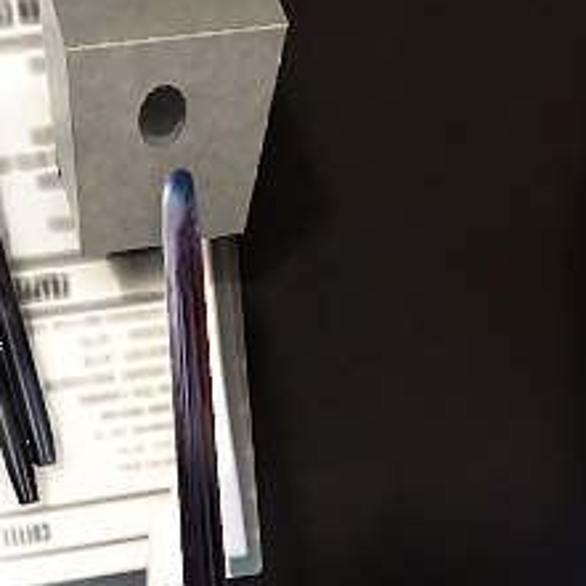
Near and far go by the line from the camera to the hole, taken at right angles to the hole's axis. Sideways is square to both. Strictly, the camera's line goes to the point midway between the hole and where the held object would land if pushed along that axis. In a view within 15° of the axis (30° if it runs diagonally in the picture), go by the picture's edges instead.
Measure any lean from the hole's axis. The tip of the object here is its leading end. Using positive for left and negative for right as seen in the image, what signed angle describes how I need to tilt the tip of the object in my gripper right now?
10.9°
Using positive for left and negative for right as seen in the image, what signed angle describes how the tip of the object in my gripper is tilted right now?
-10.9°
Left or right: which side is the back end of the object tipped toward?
Left
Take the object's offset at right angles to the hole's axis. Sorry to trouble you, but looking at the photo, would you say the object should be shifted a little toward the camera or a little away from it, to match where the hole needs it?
toward
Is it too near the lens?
No
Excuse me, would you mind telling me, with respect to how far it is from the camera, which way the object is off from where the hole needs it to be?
Too far from the camera
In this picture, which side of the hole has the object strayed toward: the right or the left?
It has strayed toward the left.
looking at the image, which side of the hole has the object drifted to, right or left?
left
